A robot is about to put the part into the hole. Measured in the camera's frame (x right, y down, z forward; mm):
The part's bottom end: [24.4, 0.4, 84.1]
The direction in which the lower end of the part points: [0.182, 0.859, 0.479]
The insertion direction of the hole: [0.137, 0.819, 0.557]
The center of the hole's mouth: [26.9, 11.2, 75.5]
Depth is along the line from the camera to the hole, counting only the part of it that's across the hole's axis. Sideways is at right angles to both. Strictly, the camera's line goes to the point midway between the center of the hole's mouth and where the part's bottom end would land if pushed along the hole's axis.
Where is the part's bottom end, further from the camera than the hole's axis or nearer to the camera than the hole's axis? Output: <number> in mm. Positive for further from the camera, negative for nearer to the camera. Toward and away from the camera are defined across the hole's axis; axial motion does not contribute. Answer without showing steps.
+12.1

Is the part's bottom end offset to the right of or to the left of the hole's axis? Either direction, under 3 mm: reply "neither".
left

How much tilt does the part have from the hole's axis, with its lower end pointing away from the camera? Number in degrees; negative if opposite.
-4.0

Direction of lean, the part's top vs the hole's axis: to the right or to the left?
left
